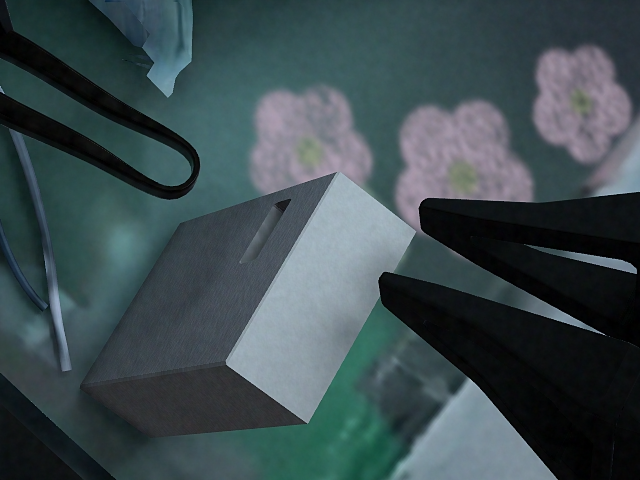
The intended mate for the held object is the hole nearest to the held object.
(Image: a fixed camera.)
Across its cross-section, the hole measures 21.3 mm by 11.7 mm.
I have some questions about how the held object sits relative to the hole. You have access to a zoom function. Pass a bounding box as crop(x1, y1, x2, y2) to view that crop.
crop(30, 10, 390, 370)
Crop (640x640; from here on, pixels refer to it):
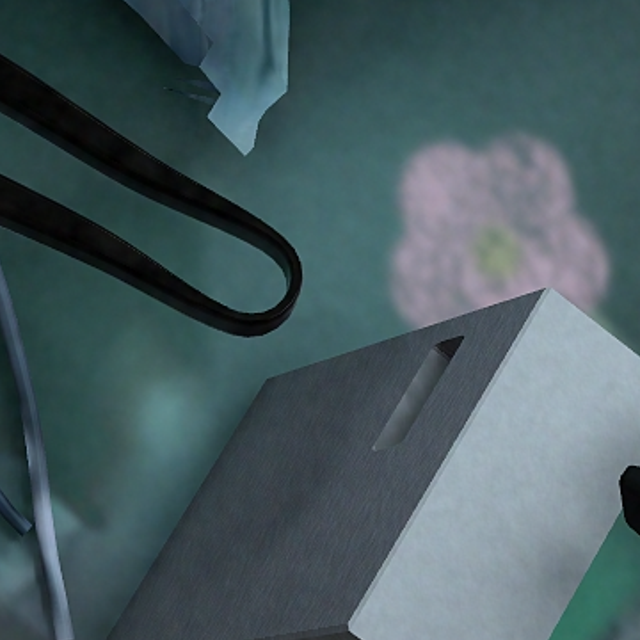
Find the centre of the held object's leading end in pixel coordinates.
[294, 306]
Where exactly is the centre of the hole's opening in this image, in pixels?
[418, 393]
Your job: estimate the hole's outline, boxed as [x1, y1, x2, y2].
[369, 333, 467, 452]
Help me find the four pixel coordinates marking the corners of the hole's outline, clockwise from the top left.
[434, 343], [467, 333], [401, 444], [369, 452]
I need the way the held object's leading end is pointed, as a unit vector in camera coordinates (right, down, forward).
[0.88, 0.48, 0.01]
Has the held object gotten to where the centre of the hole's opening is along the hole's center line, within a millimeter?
No
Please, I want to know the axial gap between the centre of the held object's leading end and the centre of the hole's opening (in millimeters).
24 mm
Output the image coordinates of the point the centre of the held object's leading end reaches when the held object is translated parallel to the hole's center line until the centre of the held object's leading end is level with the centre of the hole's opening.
[414, 397]
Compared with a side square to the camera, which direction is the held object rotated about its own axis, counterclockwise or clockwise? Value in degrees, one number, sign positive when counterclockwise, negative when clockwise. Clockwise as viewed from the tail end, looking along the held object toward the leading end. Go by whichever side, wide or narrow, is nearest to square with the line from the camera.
18
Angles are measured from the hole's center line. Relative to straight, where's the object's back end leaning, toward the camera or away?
It's leaning away from the camera.
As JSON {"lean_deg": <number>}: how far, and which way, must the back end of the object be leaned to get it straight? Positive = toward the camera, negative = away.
{"lean_deg": 18}
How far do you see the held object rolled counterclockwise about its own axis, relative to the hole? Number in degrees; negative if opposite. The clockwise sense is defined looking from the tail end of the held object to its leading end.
-2
